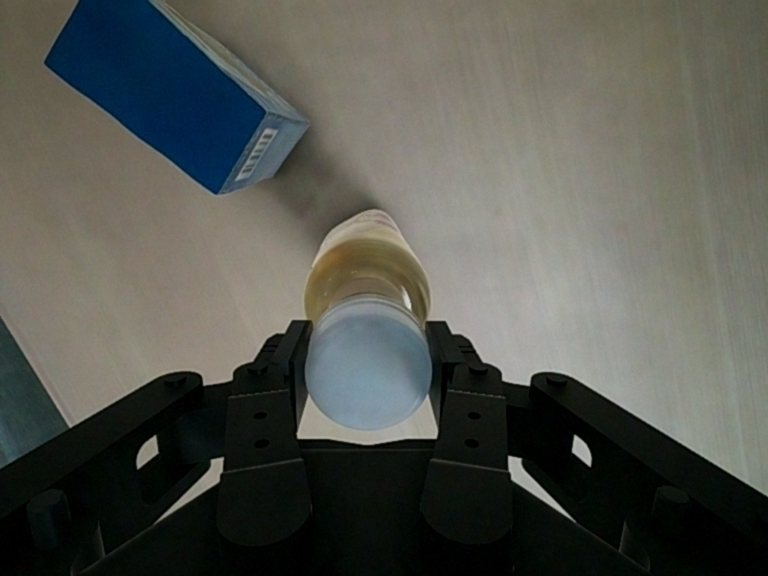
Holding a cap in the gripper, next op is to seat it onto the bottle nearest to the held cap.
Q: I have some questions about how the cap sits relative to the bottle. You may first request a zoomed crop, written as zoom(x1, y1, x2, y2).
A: zoom(260, 250, 450, 440)
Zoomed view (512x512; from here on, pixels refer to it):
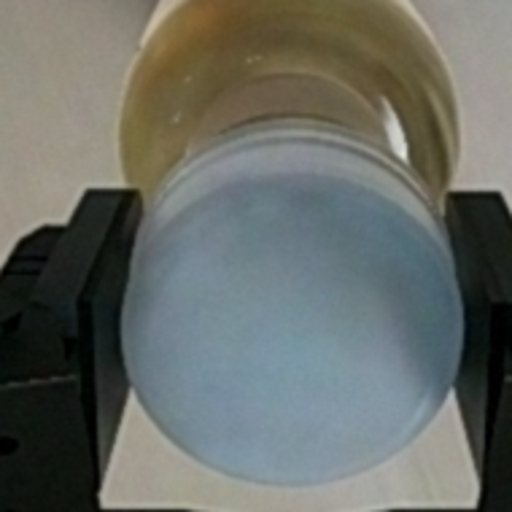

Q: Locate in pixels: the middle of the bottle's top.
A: (290, 226)

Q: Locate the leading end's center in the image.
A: (292, 269)

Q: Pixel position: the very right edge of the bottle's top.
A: (410, 225)

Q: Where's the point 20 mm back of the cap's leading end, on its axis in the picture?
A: (293, 343)

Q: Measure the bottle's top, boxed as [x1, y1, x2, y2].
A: [170, 111, 408, 335]

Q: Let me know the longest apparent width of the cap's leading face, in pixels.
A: 318 px

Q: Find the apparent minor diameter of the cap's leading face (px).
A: 290 px

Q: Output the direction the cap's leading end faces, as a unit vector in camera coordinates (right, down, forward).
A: [-0.04, -0.29, 0.96]

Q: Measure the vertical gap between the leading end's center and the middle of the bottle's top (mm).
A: 21 mm

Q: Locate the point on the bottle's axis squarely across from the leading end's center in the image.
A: (290, 285)

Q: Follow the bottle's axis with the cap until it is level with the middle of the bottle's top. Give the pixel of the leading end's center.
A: (292, 211)

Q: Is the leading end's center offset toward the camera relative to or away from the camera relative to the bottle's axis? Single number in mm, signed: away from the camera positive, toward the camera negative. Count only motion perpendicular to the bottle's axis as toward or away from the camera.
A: -2

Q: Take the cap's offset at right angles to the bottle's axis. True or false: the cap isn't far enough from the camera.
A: True

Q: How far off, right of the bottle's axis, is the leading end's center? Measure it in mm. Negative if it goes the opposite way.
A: 0

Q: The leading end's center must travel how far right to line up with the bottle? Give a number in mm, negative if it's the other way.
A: 0
